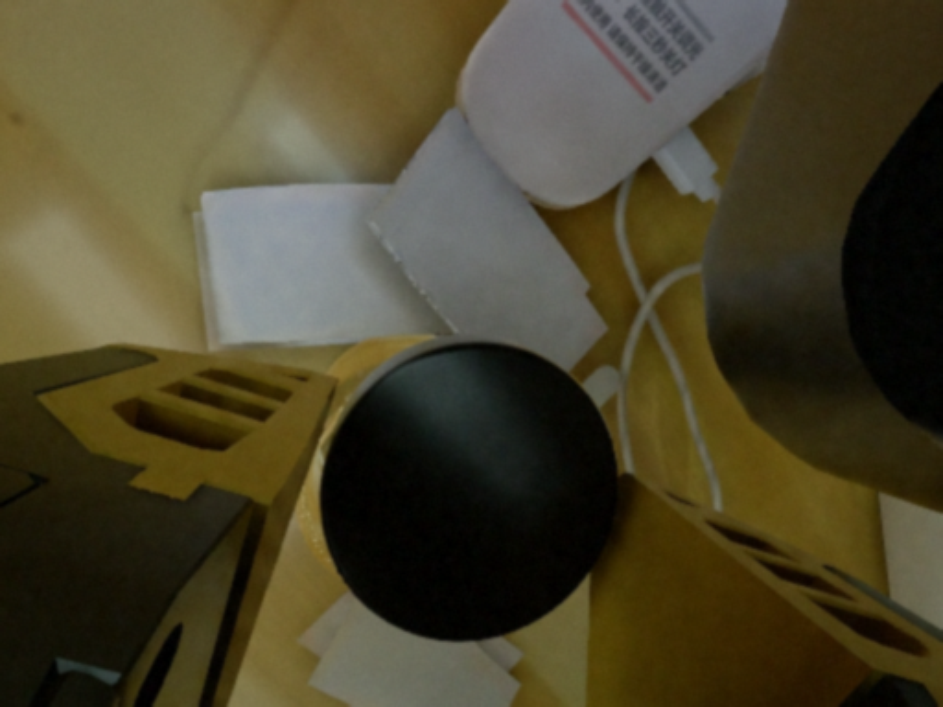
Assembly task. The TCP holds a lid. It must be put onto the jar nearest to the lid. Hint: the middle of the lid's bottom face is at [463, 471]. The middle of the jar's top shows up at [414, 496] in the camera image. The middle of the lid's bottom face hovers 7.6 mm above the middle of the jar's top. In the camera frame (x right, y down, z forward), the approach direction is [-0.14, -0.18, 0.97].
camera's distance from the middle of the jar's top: 12.4 cm
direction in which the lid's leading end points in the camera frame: [-0.15, -0.12, 0.98]
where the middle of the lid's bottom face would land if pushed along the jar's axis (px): [458, 456]
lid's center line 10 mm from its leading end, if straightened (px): [471, 492]
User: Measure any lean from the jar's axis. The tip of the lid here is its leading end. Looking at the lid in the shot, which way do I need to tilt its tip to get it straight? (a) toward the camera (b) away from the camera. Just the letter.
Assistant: a
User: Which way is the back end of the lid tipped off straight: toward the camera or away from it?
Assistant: The back end is tipped toward the camera.
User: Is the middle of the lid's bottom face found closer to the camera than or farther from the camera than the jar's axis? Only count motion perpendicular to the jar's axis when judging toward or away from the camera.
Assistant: closer
